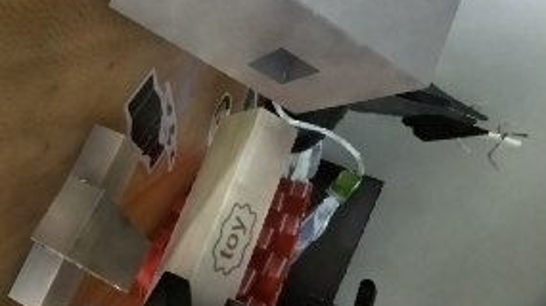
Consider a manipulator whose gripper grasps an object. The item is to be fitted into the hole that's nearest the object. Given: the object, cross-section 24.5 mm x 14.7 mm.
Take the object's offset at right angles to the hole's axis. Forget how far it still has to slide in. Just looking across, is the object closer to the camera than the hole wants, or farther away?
closer
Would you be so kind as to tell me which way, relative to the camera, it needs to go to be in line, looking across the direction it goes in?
Away from the camera
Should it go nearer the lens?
No
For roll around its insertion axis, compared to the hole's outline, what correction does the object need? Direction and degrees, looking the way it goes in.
Counterclockwise 5°
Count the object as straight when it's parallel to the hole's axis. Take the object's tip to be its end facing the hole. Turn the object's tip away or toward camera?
toward
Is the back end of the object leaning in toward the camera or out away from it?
toward
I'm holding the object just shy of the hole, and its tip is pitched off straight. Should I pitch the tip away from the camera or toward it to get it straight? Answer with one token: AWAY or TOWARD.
TOWARD
